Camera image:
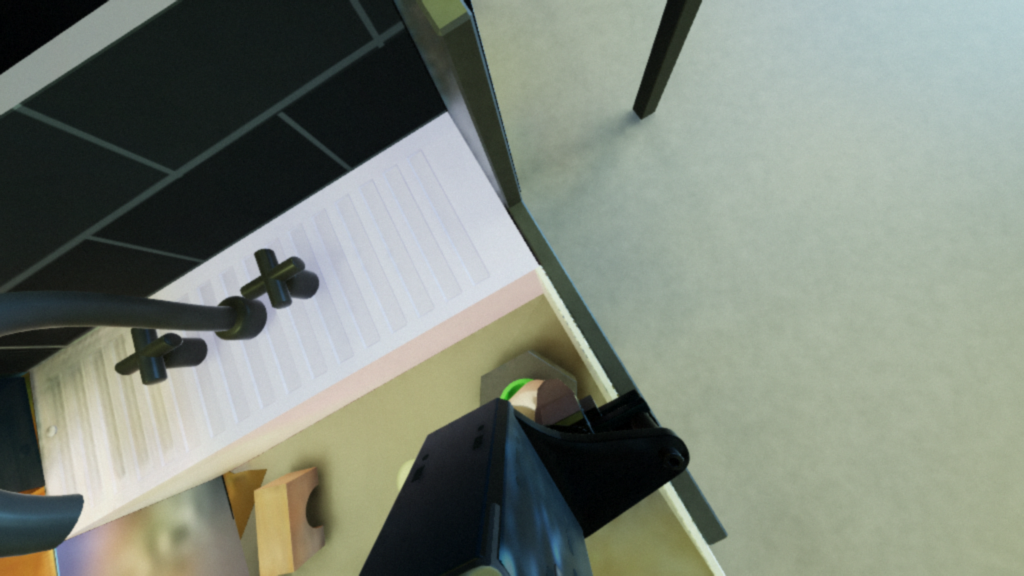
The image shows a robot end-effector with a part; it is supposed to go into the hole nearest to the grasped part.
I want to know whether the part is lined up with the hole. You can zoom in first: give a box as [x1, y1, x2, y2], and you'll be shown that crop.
[470, 310, 610, 450]
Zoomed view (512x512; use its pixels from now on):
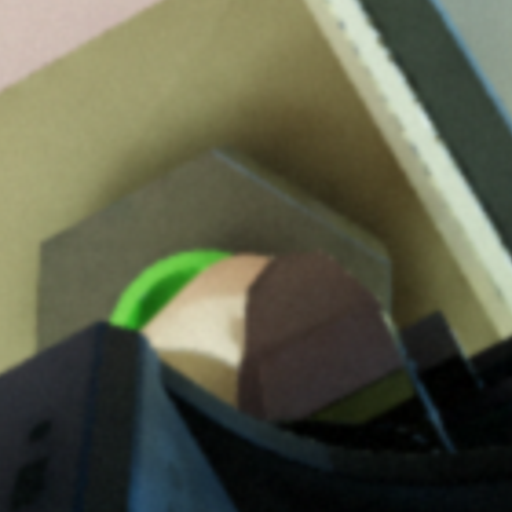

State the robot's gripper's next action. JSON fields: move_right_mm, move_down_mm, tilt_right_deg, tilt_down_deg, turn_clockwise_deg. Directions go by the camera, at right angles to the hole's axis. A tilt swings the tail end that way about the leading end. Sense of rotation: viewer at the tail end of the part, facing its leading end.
{"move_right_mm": -8.4, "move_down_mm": 5.5, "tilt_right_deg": 1, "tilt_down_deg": 1, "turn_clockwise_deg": 0}

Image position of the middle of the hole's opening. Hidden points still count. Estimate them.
(208, 360)

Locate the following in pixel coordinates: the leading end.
(250, 334)

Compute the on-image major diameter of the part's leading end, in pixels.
163 px

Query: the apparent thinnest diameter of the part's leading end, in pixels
151 px

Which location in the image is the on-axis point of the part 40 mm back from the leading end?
(226, 383)

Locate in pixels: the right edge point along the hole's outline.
(299, 363)

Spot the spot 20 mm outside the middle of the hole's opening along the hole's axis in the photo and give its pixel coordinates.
(195, 387)

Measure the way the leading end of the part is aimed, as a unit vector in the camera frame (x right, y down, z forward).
[0.18, 0.18, 0.97]

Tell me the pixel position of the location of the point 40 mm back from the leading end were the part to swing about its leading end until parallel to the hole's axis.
(232, 390)

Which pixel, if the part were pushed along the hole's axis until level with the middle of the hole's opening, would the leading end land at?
(251, 331)
